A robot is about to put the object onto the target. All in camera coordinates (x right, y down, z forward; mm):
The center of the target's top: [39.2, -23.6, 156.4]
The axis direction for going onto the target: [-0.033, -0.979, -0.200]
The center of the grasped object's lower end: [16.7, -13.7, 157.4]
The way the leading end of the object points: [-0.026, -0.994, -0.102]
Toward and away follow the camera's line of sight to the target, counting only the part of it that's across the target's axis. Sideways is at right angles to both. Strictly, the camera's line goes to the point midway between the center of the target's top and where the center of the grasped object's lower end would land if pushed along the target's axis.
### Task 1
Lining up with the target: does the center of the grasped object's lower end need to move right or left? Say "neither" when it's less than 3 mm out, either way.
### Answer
Right
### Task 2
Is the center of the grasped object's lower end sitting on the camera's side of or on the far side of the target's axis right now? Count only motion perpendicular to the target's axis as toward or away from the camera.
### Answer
Camera's side
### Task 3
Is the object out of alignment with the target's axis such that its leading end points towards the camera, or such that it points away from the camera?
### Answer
Away
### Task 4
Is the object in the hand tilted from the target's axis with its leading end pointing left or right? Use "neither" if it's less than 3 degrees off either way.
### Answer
neither
